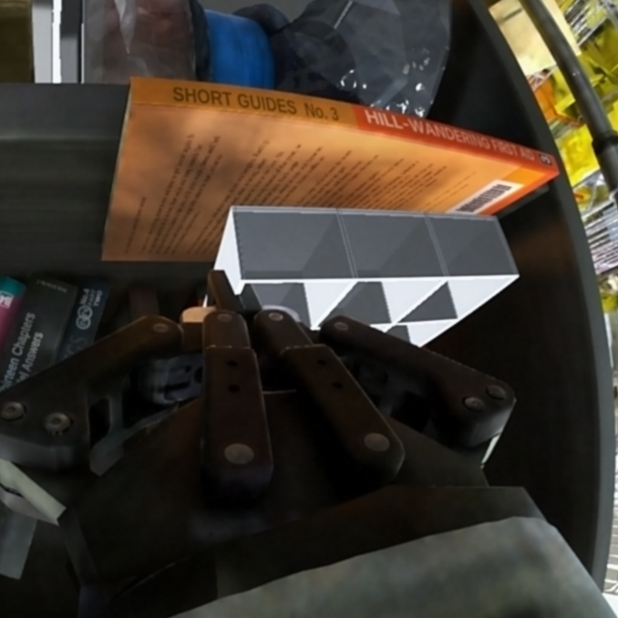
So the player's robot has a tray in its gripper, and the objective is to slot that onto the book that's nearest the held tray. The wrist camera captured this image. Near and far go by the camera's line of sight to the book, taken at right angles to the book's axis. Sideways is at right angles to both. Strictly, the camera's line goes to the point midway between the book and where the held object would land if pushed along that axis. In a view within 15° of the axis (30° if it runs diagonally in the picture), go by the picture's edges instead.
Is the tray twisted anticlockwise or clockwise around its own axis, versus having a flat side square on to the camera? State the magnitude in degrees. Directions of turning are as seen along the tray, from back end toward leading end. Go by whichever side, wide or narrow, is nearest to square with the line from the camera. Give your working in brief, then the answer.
Across its leading end, its midline runs from [213, 268] to [444, 266]
Square to the camera, that would run from [219, 294] to [463, 237]
So it's rolled about 27° clockwise
=> clockwise, 27°

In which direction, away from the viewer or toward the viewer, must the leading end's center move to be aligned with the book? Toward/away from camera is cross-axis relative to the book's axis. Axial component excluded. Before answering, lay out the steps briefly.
Leading end at [341, 267], book at [333, 216]
Gap along the axis ≈ 27.8 mm
Pushed straight on, it lands at [331, 209]
Its miss has a component of 7.2 px toward the viewer
Scale that way ≈ 0.77 px/mm
Offset = 7.2 / 0.77 = 9.4 mm
=> away

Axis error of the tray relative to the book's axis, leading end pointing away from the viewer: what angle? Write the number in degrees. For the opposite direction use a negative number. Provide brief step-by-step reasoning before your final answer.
If it were straight, the tray would be seen about 76° from end-on
It's seen about 65° from end-on
Its back end leans 76 - 65 = 11° toward the viewer, so its leading end points away from the viewer
=> 11

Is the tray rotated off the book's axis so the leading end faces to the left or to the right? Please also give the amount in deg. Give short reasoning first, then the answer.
Leading end at [341, 267]
20 mm back along its center line: [350, 308]
If it were straight, that would be at [348, 311]
The difference has a component of 1.9 px to the right
At about 2.27 px/mm, that's 1.9 / 2.27 = 0.8 mm
Its back end leans asin(0.8 / 20) = 2° that way, so its leading end points to the left
=> left, 2°

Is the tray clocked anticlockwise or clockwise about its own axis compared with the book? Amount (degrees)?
anticlockwise, 9°

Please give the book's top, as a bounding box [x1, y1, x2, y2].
[103, 119, 547, 262]

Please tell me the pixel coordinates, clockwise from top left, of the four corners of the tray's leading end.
[230, 205], [495, 214], [403, 303], [202, 309]

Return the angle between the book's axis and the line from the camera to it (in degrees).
69°

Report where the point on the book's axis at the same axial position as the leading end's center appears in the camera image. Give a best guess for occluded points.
[343, 272]
